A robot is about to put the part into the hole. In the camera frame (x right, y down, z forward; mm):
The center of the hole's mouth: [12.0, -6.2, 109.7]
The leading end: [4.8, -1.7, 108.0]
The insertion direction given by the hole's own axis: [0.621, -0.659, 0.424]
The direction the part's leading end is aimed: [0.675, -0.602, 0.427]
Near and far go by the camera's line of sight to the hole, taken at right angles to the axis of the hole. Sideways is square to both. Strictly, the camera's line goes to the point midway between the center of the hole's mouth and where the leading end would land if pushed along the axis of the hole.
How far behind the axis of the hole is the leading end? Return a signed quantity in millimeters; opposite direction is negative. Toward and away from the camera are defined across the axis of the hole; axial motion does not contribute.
+2
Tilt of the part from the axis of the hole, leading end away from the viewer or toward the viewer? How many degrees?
0.4° away
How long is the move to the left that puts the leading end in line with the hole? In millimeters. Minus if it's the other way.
-2
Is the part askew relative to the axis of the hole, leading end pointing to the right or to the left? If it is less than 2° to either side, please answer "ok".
right
